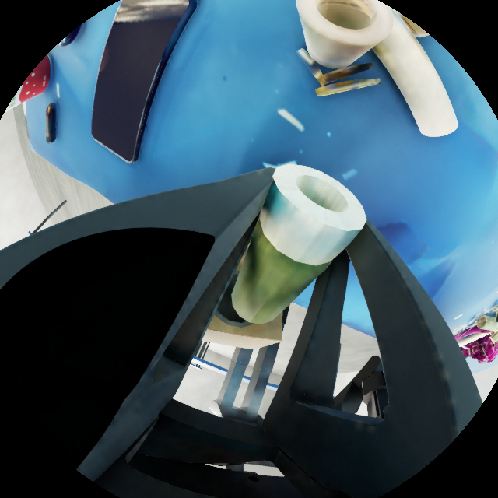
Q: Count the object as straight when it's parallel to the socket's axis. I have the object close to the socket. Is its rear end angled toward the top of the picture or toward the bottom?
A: Top
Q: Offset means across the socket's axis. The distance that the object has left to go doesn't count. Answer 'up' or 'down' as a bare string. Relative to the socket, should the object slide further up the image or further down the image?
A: up
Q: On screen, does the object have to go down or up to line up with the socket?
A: Up
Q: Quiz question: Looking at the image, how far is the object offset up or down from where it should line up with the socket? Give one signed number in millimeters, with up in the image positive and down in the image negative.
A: -3 mm
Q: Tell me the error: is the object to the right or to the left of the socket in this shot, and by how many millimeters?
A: To the right, 7 millimeters
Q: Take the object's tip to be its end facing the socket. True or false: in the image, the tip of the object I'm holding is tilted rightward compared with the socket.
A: True
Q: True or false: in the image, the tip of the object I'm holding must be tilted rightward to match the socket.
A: False
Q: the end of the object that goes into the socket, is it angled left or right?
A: right
